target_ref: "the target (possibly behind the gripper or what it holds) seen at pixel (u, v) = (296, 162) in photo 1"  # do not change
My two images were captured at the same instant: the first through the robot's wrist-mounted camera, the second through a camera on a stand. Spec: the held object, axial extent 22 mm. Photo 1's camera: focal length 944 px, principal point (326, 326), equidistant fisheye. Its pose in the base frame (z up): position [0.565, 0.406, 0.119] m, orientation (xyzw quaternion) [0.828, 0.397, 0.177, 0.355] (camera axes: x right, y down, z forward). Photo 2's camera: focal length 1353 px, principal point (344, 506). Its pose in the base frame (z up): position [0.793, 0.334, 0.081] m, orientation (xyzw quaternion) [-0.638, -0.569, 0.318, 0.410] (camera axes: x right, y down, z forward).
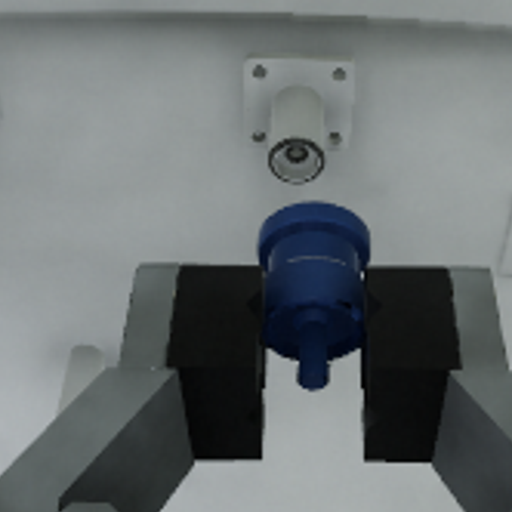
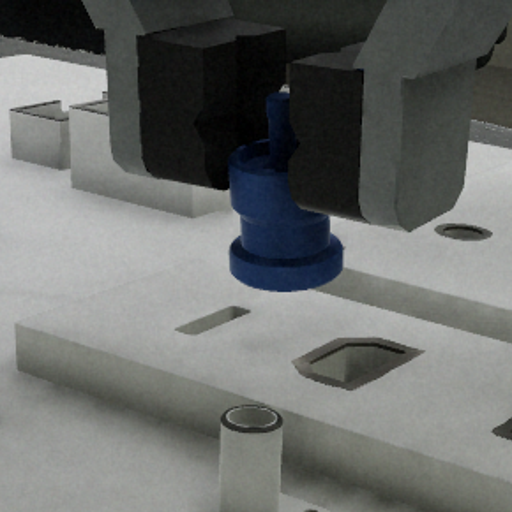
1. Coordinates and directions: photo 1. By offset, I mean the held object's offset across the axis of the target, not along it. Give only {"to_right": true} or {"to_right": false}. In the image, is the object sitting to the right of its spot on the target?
{"to_right": true}
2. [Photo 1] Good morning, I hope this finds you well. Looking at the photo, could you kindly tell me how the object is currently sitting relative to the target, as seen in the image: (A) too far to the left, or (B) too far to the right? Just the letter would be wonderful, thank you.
B
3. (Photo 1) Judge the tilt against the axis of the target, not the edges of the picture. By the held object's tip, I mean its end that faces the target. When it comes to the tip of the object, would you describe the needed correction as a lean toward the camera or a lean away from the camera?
Away
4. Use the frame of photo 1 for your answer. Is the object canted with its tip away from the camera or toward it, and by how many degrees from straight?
Tip toward the camera, 7°
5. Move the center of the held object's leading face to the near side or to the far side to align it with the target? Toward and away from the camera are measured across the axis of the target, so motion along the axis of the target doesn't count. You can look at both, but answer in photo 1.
Far side
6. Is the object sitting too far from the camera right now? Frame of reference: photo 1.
No
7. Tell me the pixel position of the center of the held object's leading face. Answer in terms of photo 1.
(314, 238)
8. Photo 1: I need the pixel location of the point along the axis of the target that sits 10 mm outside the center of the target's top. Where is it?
(295, 205)
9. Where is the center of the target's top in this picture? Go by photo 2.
(251, 416)
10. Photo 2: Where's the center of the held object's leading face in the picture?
(286, 269)
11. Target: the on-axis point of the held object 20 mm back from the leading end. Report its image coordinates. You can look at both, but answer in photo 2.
(281, 114)
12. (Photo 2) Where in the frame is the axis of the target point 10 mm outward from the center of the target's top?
(254, 346)
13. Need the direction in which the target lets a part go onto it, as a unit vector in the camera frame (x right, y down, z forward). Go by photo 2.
[-0.06, 0.88, 0.46]
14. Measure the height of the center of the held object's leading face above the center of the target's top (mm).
20.2 mm
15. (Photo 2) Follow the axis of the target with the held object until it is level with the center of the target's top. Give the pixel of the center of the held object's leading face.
(280, 414)
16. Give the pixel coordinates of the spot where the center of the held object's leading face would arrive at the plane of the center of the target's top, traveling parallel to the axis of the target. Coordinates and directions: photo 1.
(314, 146)
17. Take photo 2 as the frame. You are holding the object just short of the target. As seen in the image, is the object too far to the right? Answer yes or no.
Yes
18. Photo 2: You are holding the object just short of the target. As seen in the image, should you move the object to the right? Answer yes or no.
No
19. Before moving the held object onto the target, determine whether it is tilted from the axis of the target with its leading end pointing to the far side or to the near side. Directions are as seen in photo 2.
Far side
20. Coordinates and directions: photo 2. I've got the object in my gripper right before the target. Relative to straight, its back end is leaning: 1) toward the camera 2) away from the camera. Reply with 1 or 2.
1
